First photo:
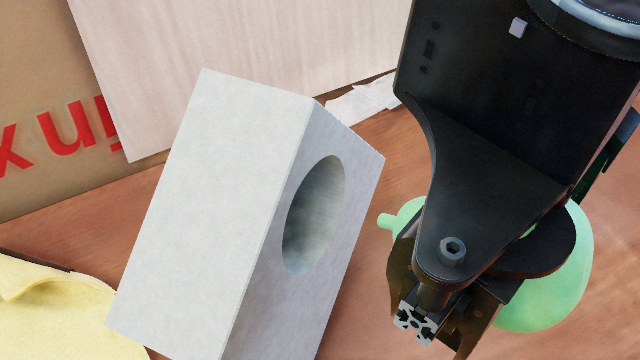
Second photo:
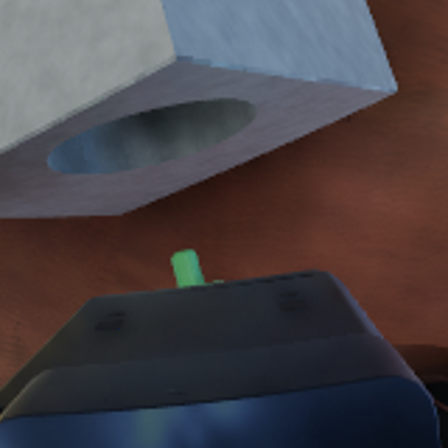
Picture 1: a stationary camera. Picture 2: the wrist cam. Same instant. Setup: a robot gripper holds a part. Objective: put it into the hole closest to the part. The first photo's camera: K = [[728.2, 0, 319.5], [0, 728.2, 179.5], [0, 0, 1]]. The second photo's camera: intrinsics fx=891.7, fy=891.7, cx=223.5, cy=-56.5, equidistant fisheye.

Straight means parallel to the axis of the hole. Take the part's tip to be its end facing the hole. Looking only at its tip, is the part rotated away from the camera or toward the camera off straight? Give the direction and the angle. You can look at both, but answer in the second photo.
Away from the camera, 6°
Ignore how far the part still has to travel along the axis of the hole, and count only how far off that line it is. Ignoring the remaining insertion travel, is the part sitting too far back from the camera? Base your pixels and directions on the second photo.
No.
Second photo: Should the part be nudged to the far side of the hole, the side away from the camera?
Yes
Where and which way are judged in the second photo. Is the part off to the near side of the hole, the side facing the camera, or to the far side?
near
